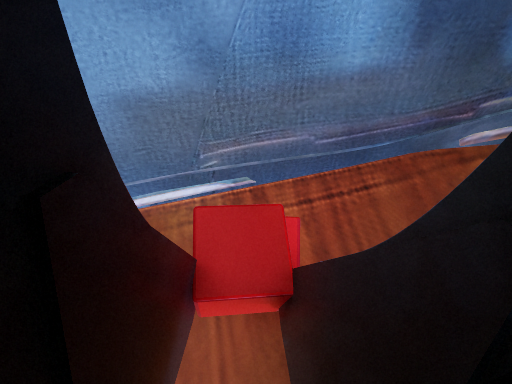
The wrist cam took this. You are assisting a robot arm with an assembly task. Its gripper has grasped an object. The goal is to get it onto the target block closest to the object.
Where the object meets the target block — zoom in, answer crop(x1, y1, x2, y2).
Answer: crop(120, 94, 410, 384)
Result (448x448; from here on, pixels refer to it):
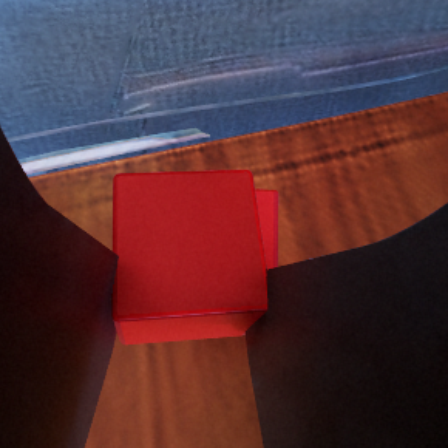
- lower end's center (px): [180, 277]
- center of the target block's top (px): [227, 231]
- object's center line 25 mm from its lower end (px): [187, 244]
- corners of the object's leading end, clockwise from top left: [119, 223], [232, 218], [246, 336], [119, 346]
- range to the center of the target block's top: 14.3 cm
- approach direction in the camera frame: [0.06, 0.54, 0.84]
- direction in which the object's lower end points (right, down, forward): [-0.11, 0.49, 0.86]
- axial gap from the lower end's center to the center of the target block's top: 14 mm
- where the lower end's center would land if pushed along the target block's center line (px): [186, 294]

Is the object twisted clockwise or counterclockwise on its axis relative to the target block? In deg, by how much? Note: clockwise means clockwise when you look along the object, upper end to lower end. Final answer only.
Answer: counterclockwise, 10 degrees

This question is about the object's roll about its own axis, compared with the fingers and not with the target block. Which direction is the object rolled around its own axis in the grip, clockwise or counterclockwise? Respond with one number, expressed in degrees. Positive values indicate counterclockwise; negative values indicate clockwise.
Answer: 9

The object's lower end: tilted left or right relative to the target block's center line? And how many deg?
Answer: left, 9 degrees

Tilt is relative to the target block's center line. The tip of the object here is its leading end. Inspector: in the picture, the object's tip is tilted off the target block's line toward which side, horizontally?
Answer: Left

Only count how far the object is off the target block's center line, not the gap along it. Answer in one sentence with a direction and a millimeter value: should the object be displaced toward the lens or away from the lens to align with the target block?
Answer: It should be displaced 16 mm away from the lens.

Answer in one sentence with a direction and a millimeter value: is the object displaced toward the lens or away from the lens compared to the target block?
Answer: It is displaced 16 mm toward the lens.

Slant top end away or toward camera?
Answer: away

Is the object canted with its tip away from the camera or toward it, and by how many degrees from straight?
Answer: Tip away from the camera, 5°
